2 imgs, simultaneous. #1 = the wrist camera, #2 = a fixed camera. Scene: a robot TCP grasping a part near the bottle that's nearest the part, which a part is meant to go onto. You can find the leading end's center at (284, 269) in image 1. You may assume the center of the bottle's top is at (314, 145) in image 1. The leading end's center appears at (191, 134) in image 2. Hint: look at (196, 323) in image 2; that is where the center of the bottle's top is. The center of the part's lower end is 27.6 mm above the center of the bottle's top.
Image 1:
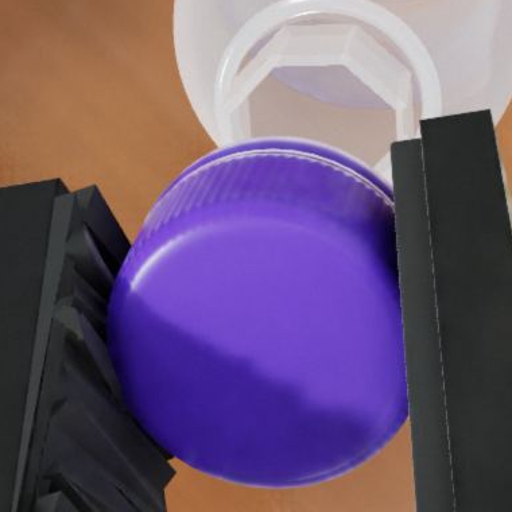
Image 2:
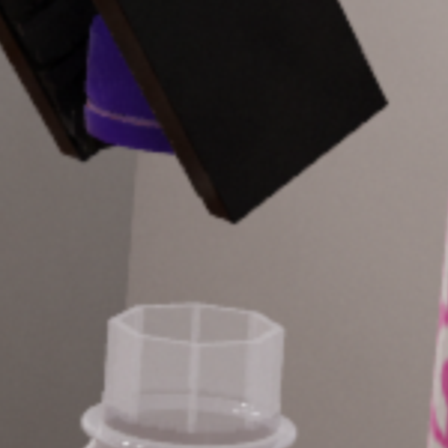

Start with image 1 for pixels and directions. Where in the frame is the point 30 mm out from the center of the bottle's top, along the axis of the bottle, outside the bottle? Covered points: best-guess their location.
(282, 254)

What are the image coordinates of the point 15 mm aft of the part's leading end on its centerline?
(263, 346)

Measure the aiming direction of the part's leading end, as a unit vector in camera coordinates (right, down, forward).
[0.12, -0.27, 0.96]

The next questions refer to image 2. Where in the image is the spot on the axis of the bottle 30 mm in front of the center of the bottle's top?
(212, 118)

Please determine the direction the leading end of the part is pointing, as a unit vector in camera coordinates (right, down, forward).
[-0.08, 0.98, 0.17]

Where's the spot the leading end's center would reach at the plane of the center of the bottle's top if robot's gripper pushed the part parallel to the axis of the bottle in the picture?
(176, 323)

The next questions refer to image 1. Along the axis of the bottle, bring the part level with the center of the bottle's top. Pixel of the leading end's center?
(313, 167)

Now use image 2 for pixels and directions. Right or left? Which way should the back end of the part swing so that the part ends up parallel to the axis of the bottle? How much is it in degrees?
right, 1°

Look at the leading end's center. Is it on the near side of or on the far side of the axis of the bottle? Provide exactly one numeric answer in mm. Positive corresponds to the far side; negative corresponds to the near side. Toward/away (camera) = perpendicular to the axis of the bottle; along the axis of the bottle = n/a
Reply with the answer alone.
-0.9

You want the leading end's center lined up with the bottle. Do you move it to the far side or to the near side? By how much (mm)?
far side, 0.9 mm

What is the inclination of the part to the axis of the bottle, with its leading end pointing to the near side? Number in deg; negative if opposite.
0
